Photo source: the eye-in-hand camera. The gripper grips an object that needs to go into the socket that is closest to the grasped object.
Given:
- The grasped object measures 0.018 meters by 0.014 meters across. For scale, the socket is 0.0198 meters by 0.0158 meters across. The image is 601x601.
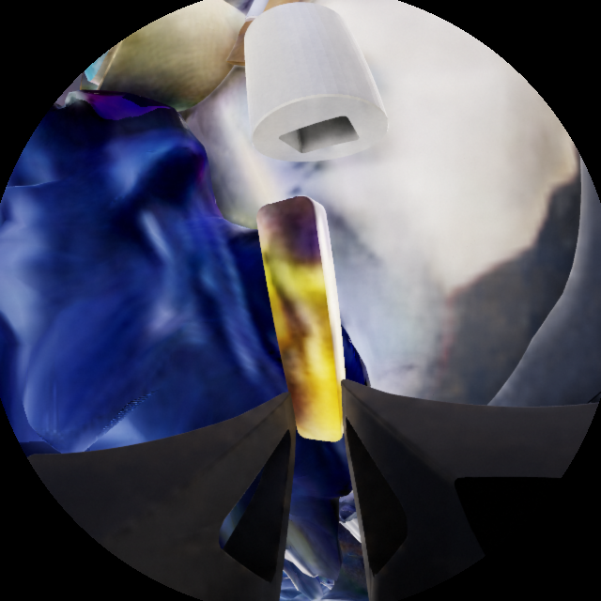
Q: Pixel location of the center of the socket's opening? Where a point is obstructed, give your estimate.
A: [320, 136]
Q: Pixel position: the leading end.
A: [290, 203]
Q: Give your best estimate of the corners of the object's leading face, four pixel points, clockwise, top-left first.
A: [255, 206], [308, 192], [321, 201], [276, 211]
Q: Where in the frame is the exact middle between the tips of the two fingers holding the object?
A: [317, 401]
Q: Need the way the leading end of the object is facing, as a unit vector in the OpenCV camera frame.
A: [-0.15, -0.97, -0.21]
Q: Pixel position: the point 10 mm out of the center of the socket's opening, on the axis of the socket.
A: [326, 166]
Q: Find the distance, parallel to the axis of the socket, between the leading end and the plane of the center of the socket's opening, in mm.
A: 18.0 mm
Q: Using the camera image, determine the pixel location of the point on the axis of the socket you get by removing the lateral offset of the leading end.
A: [330, 192]
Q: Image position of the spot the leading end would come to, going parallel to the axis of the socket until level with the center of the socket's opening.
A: [283, 151]
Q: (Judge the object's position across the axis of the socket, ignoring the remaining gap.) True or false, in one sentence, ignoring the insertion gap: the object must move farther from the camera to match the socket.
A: False, it must not move farther from the camera.
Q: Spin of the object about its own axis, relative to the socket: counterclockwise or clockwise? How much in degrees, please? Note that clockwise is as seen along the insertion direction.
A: clockwise, 7°
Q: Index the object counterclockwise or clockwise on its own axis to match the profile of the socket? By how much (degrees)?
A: counterclockwise, 7°
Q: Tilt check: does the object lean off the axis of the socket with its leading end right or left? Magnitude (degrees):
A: left, 1°
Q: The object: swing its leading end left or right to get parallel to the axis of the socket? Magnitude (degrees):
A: right, 1°
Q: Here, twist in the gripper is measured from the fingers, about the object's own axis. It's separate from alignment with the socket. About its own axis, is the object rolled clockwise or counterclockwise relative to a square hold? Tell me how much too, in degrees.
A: counterclockwise, 17°
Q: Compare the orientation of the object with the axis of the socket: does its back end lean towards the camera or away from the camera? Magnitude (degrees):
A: towards, 1°
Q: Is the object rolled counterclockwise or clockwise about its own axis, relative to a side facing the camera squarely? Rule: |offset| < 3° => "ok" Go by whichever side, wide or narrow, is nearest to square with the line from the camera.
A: counterclockwise
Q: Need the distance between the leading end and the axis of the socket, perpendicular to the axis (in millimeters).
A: 13.5 mm
